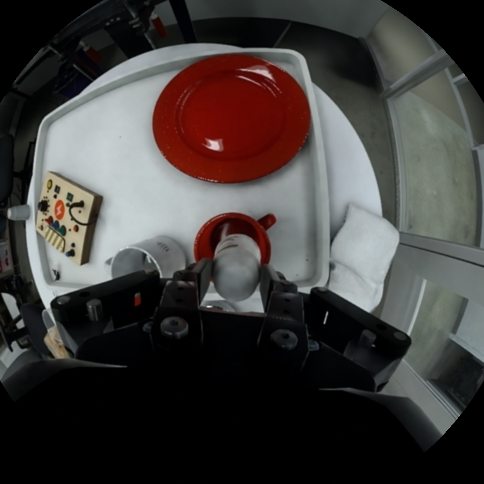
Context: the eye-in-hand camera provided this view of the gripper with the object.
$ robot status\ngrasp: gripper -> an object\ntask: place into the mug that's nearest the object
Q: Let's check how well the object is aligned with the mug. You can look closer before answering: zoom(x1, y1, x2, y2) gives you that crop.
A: zoom(210, 190, 350, 330)
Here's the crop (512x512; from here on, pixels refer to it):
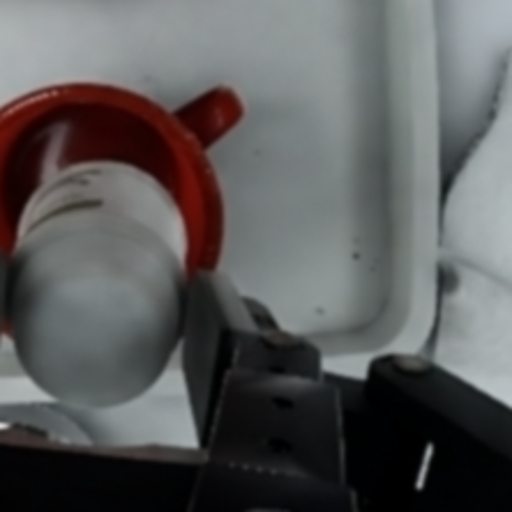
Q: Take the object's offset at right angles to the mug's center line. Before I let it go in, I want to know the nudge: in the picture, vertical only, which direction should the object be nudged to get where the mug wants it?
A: Down
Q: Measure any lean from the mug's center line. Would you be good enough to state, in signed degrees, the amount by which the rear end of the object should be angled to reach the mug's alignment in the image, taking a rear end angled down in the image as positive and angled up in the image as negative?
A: -2°
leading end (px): [101, 243]
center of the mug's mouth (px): [80, 228]
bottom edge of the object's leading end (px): [102, 321]
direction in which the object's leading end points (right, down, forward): [0.00, -0.18, 0.98]
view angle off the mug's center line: 12 deg
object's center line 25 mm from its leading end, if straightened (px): [99, 267]
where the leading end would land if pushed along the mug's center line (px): [103, 220]
